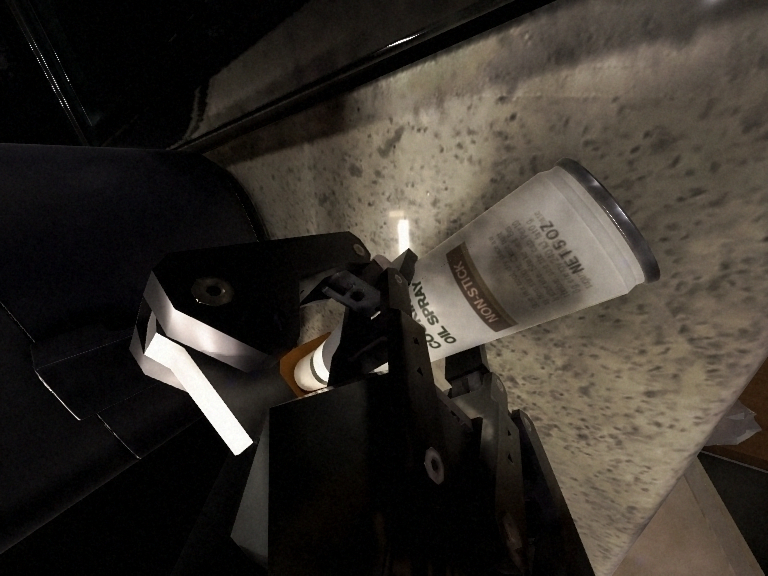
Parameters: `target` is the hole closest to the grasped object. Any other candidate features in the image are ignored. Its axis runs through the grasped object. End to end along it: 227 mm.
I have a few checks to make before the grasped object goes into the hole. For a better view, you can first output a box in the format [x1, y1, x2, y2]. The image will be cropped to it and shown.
[250, 330, 350, 430]
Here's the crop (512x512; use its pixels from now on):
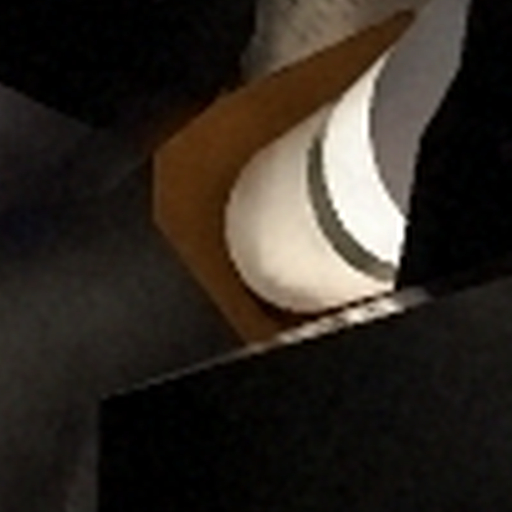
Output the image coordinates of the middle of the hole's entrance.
(326,228)
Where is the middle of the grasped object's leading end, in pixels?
(301,224)
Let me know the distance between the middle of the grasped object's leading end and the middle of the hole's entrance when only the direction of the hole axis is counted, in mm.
2.2
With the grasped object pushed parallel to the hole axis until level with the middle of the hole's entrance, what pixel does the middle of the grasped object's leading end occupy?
(296,226)
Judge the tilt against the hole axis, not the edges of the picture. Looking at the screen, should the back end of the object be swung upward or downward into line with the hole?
downward
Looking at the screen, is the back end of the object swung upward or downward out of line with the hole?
upward
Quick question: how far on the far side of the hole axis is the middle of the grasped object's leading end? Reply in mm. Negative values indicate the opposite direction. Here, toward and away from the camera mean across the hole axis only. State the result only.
-5.5
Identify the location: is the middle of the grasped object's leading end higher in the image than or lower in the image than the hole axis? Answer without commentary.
higher
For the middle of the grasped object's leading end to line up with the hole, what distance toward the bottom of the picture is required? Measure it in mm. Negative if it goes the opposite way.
2.3
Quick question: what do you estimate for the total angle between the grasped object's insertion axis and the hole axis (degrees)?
4
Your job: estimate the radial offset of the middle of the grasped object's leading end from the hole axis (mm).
6.0
